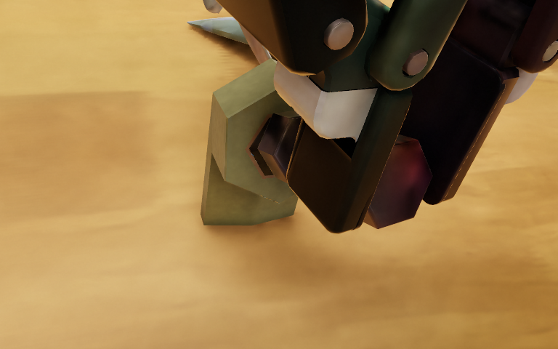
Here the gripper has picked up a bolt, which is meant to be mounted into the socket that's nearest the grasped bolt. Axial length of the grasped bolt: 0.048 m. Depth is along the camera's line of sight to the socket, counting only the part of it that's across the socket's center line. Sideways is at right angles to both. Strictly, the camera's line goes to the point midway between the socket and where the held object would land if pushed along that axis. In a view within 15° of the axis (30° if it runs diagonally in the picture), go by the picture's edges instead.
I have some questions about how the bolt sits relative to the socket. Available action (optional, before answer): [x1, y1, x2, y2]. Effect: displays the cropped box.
[190, 50, 460, 320]
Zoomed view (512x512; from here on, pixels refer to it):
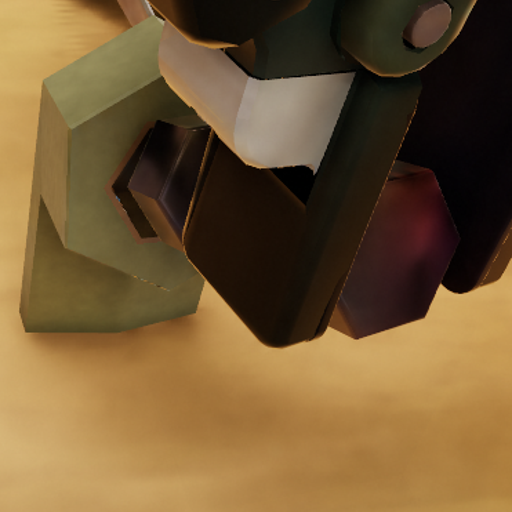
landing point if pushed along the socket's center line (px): (177, 162)
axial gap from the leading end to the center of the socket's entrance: 4.1 mm

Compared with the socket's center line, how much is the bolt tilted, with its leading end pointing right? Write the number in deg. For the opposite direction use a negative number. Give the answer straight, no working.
-18

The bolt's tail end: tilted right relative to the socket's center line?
yes

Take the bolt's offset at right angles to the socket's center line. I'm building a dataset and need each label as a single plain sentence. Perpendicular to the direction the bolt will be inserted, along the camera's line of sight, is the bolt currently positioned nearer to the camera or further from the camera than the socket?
It is positioned nearer to the camera.

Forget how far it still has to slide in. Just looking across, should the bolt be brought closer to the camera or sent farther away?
farther away
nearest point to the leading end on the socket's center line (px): (187, 193)
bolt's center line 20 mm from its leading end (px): (259, 202)
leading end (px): (185, 173)
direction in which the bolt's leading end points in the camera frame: [-0.52, -0.26, 0.81]

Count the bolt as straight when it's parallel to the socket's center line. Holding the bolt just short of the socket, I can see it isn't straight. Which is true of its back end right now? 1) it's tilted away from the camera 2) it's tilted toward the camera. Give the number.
2
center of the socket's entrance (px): (179, 182)
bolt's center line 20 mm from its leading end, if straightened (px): (229, 236)
